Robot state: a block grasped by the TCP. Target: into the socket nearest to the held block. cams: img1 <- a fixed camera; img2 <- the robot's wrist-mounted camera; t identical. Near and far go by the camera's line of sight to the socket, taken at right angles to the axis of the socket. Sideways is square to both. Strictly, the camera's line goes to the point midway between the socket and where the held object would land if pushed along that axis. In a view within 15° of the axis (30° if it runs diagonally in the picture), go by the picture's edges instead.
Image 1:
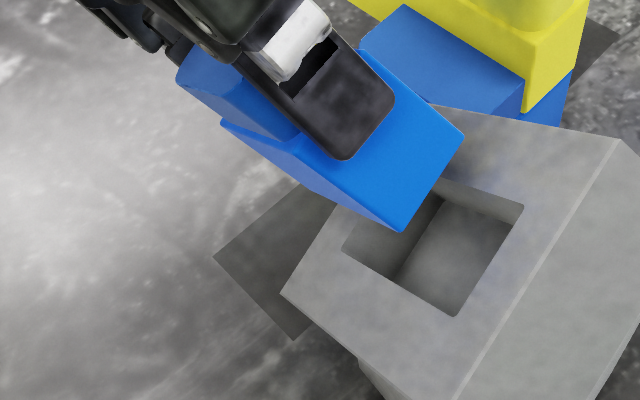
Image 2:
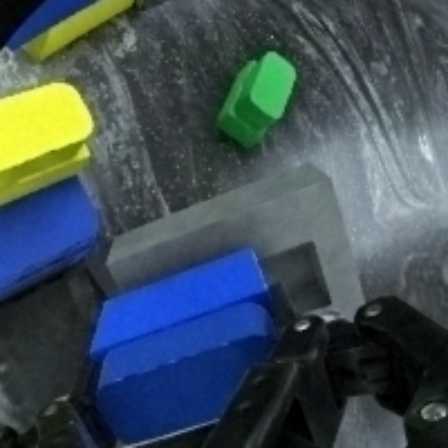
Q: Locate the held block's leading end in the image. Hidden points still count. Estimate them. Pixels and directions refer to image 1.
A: (378,165)
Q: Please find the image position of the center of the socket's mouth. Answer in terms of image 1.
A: (421,230)
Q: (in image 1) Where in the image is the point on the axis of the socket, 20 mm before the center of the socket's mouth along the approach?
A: (370,192)
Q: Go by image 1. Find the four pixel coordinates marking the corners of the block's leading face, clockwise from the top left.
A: (361,110), (467,135), (401,234), (308,189)
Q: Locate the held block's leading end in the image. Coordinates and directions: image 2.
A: (190,308)
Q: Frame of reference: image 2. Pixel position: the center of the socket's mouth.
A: (252,299)
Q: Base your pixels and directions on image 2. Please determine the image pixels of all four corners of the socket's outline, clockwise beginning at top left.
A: (168,294), (313,239), (332,304), (196,354)
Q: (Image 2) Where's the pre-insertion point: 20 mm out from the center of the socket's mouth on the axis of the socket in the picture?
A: (260,322)
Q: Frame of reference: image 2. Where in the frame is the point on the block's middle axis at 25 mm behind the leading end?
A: (191,339)
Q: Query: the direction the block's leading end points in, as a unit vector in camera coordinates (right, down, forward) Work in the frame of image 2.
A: [0.00, -0.43, 0.90]
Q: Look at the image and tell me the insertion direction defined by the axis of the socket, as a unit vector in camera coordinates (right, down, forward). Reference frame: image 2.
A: [-0.02, -0.43, 0.90]
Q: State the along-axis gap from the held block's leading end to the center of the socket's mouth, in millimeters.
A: 8.7
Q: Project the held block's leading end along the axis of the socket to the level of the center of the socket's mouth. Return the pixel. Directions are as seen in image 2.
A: (189,298)
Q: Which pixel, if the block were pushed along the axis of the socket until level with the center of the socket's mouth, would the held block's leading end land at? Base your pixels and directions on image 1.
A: (399,180)
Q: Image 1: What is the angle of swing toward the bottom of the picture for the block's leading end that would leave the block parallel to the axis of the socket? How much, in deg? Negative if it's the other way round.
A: -1
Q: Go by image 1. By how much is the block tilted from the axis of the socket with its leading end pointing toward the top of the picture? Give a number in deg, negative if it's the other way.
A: -1
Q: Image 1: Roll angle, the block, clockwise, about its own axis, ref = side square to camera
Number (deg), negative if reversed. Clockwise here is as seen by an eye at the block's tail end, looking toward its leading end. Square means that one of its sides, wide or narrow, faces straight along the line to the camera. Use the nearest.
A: -9
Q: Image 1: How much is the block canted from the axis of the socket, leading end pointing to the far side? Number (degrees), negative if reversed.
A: -1
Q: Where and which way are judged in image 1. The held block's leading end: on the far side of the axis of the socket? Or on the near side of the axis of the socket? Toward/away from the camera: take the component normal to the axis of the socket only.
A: far side
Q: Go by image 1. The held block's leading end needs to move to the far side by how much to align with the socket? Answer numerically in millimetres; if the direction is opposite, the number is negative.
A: -25.9
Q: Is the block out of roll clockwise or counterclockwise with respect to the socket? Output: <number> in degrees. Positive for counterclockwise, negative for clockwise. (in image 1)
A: 0
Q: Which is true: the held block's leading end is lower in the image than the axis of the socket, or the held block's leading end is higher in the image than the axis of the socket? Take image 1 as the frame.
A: higher
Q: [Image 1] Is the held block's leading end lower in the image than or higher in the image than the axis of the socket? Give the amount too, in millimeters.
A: 7.6 mm higher
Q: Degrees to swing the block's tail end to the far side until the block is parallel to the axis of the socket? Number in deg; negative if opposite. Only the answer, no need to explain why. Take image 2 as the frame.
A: 1
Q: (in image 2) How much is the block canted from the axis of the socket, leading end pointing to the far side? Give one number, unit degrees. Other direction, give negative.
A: 1
